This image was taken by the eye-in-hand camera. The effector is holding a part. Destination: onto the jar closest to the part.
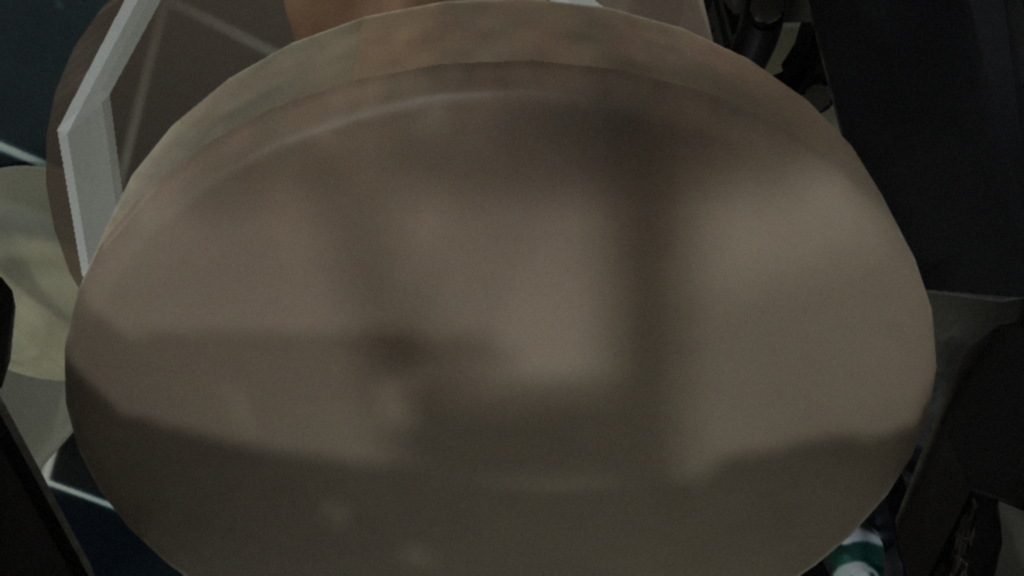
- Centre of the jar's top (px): (386, 258)
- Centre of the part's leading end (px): (502, 359)
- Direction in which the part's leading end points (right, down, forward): [-0.03, -0.65, 0.76]
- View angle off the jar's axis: 36°
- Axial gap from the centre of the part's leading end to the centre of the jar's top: 15.9 mm
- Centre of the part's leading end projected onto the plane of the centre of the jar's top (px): (512, 292)
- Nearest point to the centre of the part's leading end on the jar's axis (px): (363, 322)
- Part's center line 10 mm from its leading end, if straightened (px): (495, 407)
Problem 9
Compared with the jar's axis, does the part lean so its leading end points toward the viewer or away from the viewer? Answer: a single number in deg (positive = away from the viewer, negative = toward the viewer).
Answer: -4
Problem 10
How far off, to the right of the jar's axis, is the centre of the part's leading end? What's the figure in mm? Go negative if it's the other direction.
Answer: 19.8
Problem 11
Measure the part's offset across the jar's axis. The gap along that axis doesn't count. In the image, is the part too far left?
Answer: No
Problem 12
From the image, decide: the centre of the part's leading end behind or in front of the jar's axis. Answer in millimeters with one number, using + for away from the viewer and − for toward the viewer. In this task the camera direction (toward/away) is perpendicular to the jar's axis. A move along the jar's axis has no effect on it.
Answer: 0.5
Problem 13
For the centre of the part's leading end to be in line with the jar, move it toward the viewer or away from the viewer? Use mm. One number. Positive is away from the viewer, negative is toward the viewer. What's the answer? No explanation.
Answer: -0.5
